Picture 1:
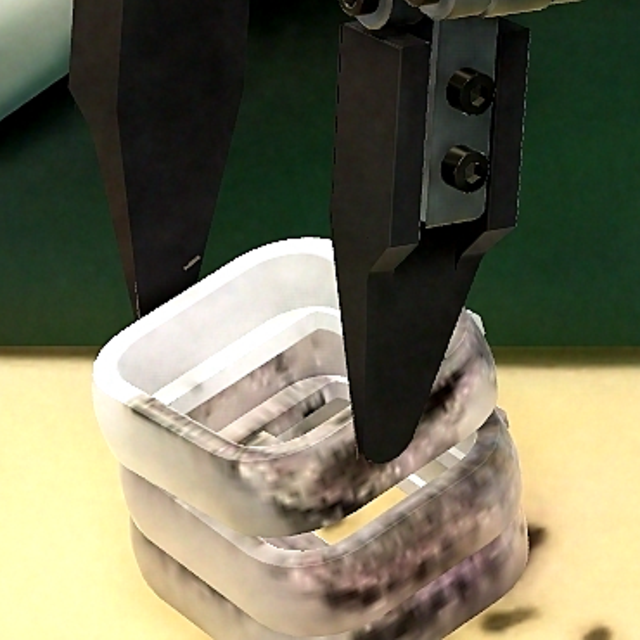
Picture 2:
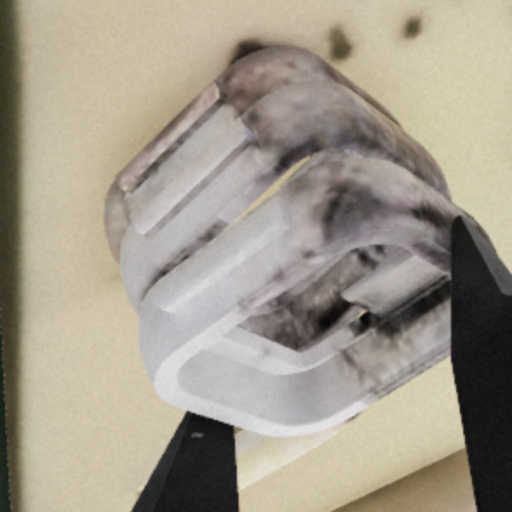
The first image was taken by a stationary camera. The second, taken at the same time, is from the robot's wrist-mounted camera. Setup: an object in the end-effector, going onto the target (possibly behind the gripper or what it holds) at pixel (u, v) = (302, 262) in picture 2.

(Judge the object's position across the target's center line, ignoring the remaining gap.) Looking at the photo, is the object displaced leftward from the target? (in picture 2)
No
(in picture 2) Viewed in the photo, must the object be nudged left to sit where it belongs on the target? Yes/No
Yes
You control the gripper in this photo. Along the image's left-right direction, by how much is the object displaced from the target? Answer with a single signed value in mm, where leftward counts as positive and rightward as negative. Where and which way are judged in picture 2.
-1 mm
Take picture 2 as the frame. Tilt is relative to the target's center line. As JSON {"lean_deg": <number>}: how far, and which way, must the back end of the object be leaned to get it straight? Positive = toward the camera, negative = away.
{"lean_deg": 3.2}
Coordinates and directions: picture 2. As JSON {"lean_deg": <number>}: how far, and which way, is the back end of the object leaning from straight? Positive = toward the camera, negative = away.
{"lean_deg": -3.2}
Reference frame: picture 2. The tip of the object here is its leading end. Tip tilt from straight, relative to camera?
3.2° toward the camera.
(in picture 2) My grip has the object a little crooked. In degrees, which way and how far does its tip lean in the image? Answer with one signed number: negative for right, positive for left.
-7.2°
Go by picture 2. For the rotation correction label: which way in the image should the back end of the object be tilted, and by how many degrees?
Right, 7.2°
